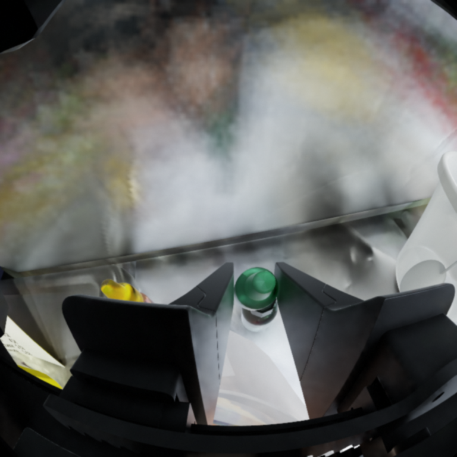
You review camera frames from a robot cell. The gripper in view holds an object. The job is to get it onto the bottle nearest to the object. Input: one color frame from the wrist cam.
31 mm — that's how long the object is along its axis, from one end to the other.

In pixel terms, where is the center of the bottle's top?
[261, 299]
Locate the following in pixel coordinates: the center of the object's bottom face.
[253, 291]
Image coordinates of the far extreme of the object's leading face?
[255, 271]
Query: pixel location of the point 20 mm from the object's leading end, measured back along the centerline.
[257, 285]
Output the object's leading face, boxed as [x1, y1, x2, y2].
[233, 271, 273, 310]
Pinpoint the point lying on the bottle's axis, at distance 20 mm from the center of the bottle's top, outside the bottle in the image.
[263, 287]
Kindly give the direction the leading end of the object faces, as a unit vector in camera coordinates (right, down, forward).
[0.02, 0.40, 0.92]
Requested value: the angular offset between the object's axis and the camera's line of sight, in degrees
9
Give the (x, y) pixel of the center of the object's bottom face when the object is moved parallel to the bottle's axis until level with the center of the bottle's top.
[253, 297]
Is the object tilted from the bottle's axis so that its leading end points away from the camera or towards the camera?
Away
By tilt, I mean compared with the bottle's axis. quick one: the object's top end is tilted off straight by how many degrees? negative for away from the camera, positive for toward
+11°
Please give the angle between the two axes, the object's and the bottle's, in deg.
13
